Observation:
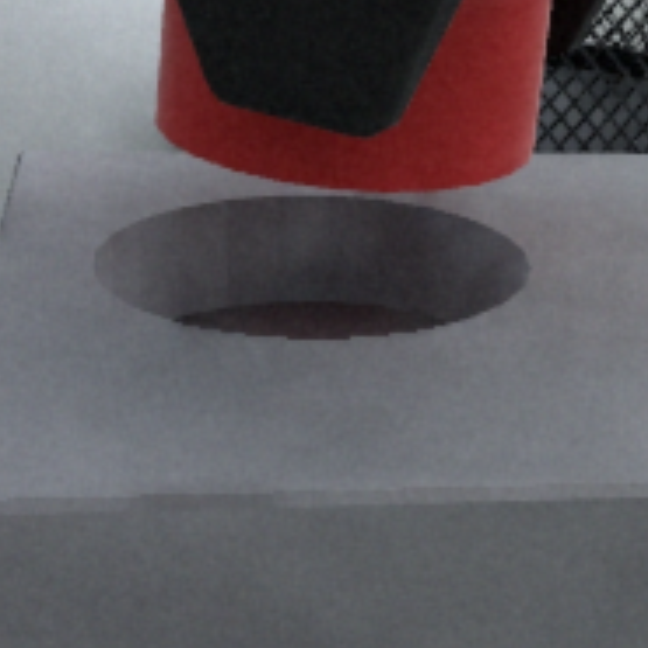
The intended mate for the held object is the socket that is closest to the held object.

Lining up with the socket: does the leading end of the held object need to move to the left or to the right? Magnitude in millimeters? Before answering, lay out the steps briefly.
Lower end at (346, 129), socket at (314, 260)
Gap along the axis ≈ 8.2 mm
Pushed straight in, it lands at (343, 226)
Its miss has a component of 28.7 px to the right
Scale that way ≈ 12.66 px/mm
Offset = 28.7 / 12.66 = 2.3 mm
=> left, 2.3 mm
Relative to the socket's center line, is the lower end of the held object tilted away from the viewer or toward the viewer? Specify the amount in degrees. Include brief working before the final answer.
If it were straight, the held object would be seen about 74° from end-on
It's seen about 73° from end-on
Its top leans 74 - 73 = 1° toward the viewer, so its lower end points away from the viewer
=> away, 1°
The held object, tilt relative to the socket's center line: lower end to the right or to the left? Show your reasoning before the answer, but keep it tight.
Lower end at (346, 129)
10 mm back along its center line: (357, 10)
If it were straight, that would be at (349, 8)
The difference has a component of 8.1 px to the right
At about 12.69 px/mm, that's 8.1 / 12.69 = 0.6 mm
Its top leans asin(0.6 / 10) = 3° that way, so its lower end points to the left
=> left
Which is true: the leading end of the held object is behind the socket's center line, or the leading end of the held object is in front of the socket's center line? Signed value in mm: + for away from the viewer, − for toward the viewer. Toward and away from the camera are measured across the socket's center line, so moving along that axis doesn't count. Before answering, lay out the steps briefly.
Lower end at (346, 129), socket at (314, 260)
Gap along the axis ≈ 8.2 mm
Pushed straight in, it lands at (343, 226)
Its miss has a component of 34.6 px away from the viewer
Scale that way ≈ 4.04 px/mm
Offset = 34.6 / 4.04 = 8.6 mm
=> +8.6
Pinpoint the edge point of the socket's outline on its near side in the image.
(310, 339)
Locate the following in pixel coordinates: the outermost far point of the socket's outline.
(317, 194)
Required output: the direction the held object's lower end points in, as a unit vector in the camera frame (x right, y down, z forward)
[-0.13, 0.95, 0.28]
